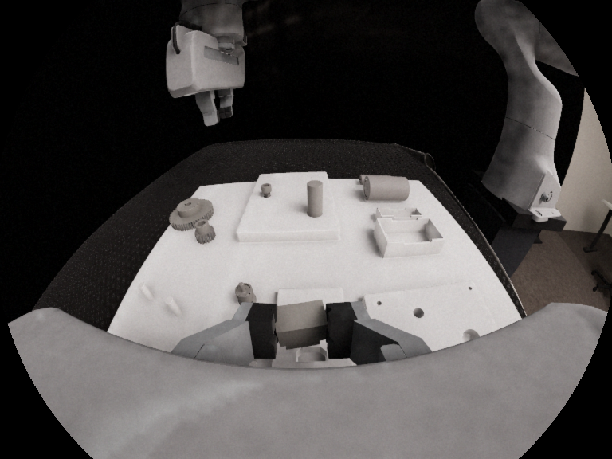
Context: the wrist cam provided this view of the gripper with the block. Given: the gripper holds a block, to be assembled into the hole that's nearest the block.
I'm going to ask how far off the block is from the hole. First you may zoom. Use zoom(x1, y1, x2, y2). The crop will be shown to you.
zoom(260, 280, 360, 380)
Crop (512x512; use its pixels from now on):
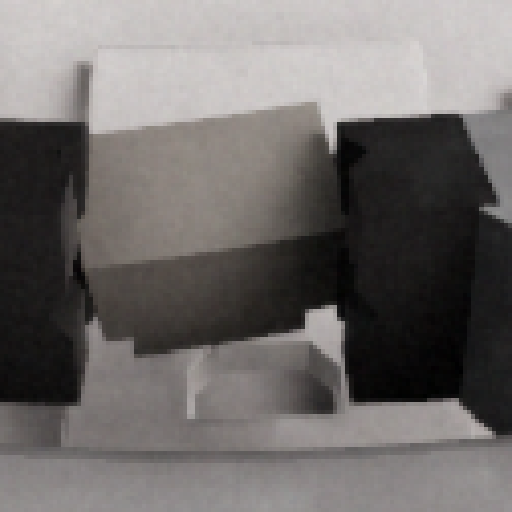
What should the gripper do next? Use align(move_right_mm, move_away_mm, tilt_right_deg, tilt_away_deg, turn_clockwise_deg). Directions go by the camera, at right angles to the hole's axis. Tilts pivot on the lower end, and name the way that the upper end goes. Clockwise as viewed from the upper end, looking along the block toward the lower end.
align(5.0, 2.9, -1, 0, 0)
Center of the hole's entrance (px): [264, 379]
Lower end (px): [213, 307]
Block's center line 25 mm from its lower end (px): [206, 187]
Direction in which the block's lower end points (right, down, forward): [0.01, 0.79, 0.61]
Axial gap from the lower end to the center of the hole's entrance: 31.1 mm
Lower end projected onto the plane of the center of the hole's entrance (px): [224, 403]
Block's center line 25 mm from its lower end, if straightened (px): [200, 187]
